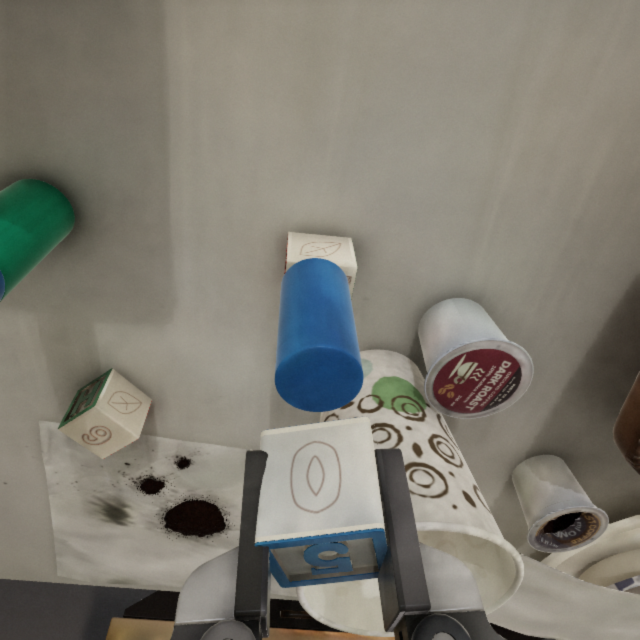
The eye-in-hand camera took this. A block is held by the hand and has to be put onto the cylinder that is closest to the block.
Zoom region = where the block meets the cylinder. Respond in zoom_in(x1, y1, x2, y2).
zoom_in(230, 210, 590, 570)
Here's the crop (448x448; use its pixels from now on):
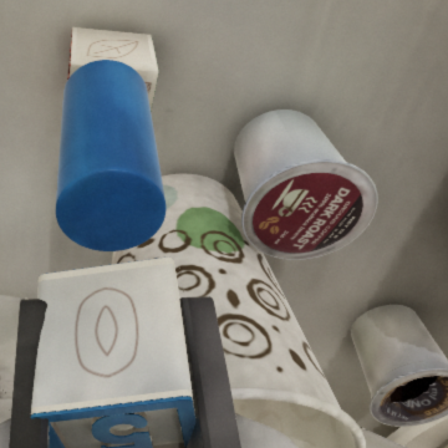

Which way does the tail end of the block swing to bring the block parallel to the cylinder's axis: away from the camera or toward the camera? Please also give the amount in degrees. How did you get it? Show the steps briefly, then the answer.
Leading end at x=115, y=301
20 mm back along its center line: x=120, y=389
If it were straight, that would be at x=119, y=381
The difference has a component of 8.6 px away from the camera
At about 2.85 px/mm, that's 8.6 / 2.85 = 3.0 mm
Its tail end leans asin(3.0 / 20) = 9° that way, so its leading end points toward the camera
Answer: toward, 9°

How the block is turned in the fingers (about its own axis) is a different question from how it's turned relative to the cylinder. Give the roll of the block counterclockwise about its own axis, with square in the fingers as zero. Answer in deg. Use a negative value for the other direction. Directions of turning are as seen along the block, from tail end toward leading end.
12

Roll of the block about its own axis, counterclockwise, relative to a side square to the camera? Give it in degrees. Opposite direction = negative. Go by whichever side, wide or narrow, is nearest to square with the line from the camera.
8

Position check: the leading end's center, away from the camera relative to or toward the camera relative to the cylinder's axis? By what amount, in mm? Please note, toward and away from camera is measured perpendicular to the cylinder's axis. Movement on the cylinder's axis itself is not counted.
away, 2.9 mm

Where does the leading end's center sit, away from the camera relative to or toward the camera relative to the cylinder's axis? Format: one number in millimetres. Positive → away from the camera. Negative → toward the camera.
2.9

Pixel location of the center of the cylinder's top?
x=111, y=213

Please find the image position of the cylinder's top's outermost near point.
x=108, y=169

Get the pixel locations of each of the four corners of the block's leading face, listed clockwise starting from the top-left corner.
x=36, y=274, x=173, y=256, x=184, y=325, x=66, y=340

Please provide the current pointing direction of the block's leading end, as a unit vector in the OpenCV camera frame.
[-0.04, -0.69, 0.72]

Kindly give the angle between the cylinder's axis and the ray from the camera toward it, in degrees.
42°

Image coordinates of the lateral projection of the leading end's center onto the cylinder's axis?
x=115, y=293

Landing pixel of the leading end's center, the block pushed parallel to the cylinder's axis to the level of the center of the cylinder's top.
x=111, y=221
